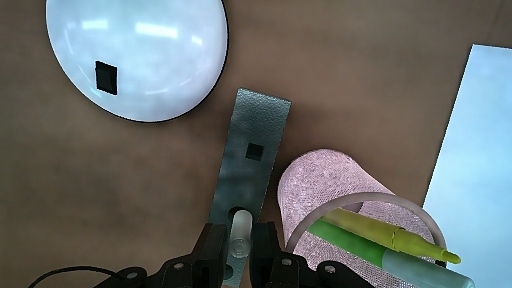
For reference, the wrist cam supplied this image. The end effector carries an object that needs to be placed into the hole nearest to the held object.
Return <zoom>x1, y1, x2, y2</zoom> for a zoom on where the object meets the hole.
<zoom>190, 188, 290, 288</zoom>
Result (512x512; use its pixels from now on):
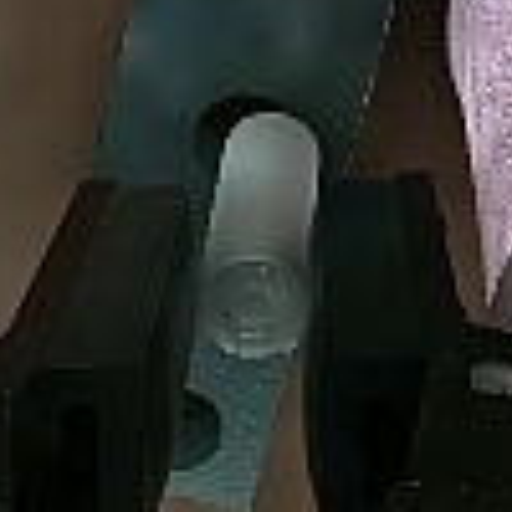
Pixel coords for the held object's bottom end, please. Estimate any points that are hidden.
(271,154)
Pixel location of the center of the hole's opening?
(246,143)
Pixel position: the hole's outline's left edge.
(193,135)
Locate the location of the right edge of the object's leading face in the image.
(318,161)
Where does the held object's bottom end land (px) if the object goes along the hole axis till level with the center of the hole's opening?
(272,145)
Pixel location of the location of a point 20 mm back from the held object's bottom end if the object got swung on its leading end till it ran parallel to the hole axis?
(260,228)
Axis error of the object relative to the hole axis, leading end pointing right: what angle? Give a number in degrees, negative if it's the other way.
-0.8
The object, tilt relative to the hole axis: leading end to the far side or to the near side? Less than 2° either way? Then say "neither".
neither
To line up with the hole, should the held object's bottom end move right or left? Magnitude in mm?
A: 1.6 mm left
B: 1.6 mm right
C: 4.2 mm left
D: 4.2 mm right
C
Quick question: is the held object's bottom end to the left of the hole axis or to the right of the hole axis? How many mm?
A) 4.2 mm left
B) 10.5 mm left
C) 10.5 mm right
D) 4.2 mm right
D
